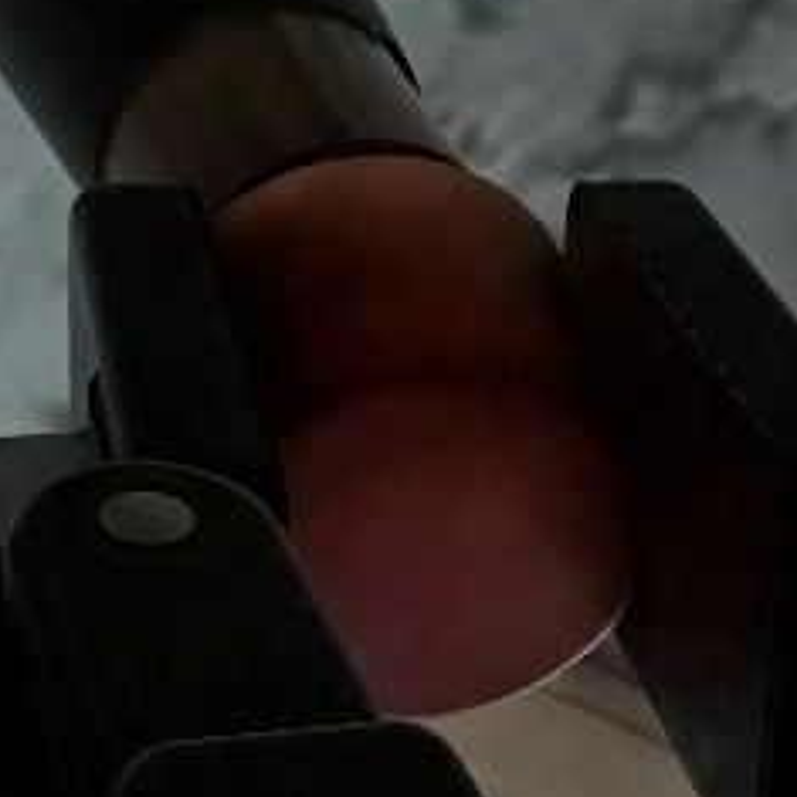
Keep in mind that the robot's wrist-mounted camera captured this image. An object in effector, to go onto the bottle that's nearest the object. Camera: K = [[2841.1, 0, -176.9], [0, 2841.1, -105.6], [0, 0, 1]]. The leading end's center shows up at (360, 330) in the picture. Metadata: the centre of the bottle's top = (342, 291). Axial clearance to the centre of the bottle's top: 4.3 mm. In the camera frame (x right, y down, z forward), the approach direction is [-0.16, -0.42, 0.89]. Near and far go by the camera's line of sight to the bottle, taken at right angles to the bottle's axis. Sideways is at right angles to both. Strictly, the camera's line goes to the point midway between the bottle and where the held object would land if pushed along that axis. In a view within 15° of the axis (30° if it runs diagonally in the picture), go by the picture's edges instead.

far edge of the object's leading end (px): (445, 476)
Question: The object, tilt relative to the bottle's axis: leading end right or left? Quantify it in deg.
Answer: right, 10°
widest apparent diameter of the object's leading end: 426 px
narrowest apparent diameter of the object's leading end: 336 px
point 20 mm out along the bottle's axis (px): (461, 492)
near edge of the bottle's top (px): (268, 166)
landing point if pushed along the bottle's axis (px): (337, 291)
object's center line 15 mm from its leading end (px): (404, 498)
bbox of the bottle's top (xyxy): [172, 141, 508, 437]
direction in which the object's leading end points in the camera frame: [0.01, -0.47, 0.88]
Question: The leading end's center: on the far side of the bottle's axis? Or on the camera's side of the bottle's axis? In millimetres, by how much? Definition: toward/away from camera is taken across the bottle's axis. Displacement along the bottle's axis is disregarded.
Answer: camera's side, 0.3 mm
